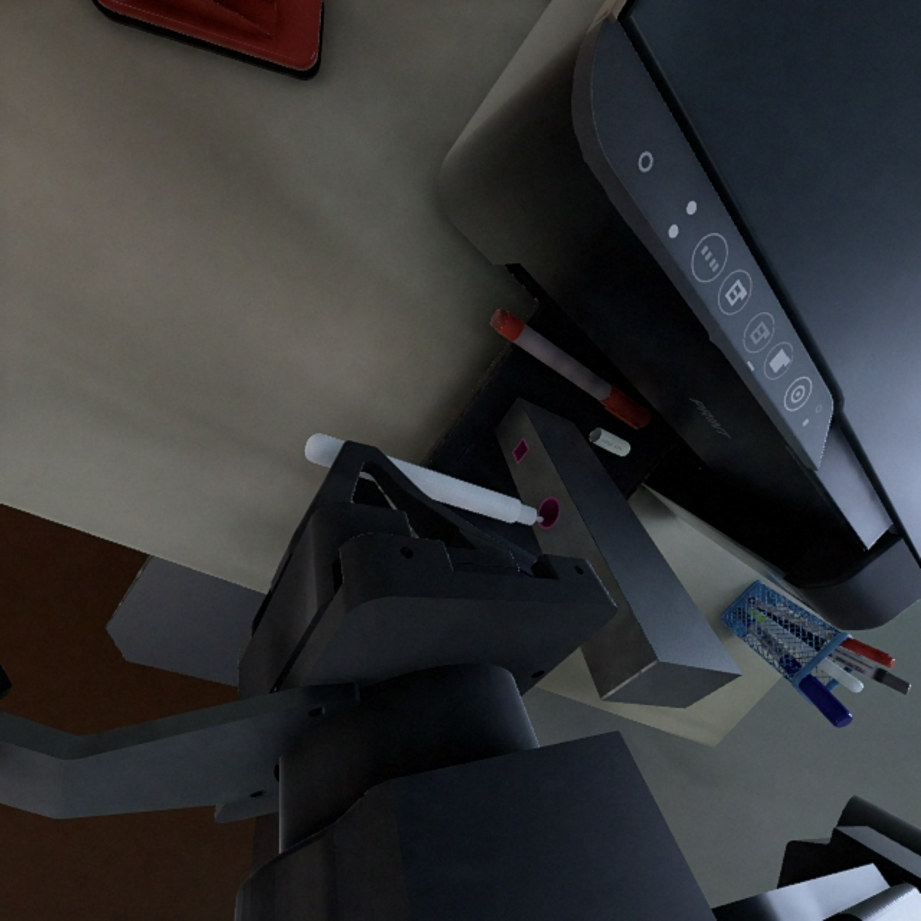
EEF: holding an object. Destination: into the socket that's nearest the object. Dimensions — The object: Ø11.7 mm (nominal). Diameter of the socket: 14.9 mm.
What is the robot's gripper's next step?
Move the object 4.5 mm toward the top of the picture and 2.1 mm away from the viewer. Then push it straight in.
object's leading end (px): (542, 520)
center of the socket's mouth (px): (548, 512)
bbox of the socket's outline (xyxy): [538, 498, 558, 527]
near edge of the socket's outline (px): (557, 515)
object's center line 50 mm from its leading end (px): (457, 492)
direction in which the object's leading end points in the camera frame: [0.86, 0.31, 0.41]
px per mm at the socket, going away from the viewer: 1.3
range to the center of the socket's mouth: 22.4 cm
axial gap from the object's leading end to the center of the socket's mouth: 3.8 mm
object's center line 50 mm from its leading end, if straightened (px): (458, 492)
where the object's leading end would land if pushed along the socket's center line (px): (548, 522)
